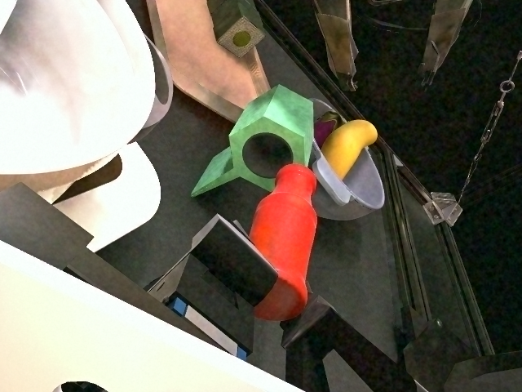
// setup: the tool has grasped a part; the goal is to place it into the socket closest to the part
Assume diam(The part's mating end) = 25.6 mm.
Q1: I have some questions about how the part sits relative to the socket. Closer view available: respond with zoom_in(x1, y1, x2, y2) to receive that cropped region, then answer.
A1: zoom_in(170, 90, 450, 370)
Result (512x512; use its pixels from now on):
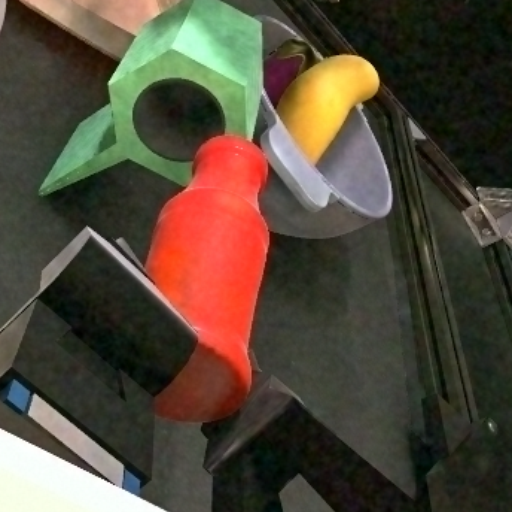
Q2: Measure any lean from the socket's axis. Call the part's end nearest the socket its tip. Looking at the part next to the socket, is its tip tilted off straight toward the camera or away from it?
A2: Its tip is tilted off toward the camera.
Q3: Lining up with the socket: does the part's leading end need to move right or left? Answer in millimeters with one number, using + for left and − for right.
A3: 19
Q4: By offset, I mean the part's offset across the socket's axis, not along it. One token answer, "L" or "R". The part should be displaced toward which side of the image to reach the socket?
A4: L
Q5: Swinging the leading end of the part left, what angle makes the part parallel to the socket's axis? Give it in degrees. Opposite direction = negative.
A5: 1
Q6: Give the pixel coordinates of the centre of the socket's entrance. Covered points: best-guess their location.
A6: (178, 121)
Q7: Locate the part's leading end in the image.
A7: (231, 163)
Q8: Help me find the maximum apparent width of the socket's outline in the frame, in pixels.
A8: 88 px
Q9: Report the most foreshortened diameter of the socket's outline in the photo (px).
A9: 76 px
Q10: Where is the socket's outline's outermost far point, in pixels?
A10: (168, 157)
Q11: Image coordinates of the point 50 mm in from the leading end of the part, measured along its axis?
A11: (197, 290)
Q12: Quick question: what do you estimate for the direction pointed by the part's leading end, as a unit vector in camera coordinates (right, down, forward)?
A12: [0.23, -0.63, 0.74]
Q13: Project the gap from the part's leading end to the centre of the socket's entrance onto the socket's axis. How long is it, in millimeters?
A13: 20 mm
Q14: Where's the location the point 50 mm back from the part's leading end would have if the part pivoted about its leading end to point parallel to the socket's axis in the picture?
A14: (204, 276)
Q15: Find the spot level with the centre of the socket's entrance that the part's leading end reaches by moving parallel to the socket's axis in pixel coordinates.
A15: (239, 130)
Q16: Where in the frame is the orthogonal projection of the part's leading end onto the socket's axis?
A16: (166, 153)
